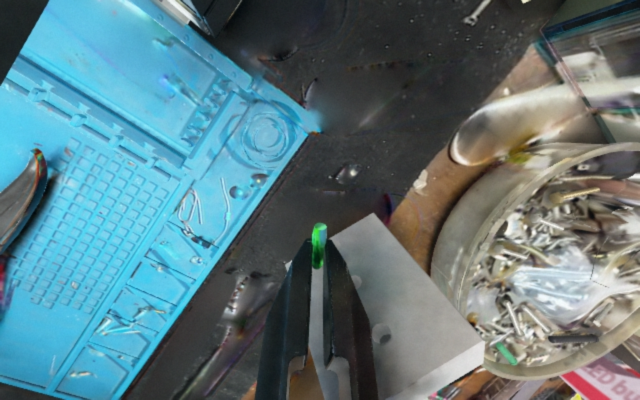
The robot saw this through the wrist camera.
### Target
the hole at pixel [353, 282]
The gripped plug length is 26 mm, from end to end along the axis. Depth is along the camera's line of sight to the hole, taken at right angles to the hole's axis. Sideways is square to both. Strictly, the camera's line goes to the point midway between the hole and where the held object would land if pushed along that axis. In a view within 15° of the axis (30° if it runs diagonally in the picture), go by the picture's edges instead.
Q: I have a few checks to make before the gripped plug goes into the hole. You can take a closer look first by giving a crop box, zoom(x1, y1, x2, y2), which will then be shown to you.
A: zoom(240, 200, 370, 330)
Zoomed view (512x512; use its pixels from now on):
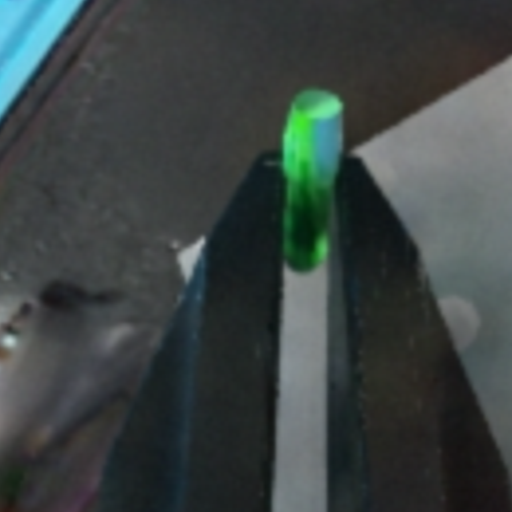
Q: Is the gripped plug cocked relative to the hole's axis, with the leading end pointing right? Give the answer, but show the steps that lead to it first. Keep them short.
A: Leading end at (301, 260)
20 mm back along its center line: (316, 145)
If it were straight, that would be at (236, 175)
The difference has a component of 83.1 px right
At about 8.26 px/mm, that's 83.1 / 8.26 = 10.1 mm
Its rear end leans asin(10.1 / 20) = 30° that way, so its leading end points left
=> No
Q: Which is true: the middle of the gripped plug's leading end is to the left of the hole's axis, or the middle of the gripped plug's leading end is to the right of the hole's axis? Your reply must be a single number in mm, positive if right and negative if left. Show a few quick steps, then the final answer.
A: Leading end at (301, 260), hole at (447, 325)
Gap along the axis ≈ 25.5 mm
Pushed straight in, it lands at (368, 347)
Its miss has a component of 76.9 px left
Scale that way ≈ 6.78 px/mm
Offset = 76.9 / 6.78 = 11.3 mm
=> -11.3
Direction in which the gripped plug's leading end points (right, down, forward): [-0.10, 0.85, 0.52]
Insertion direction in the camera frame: [0.39, 0.68, 0.62]
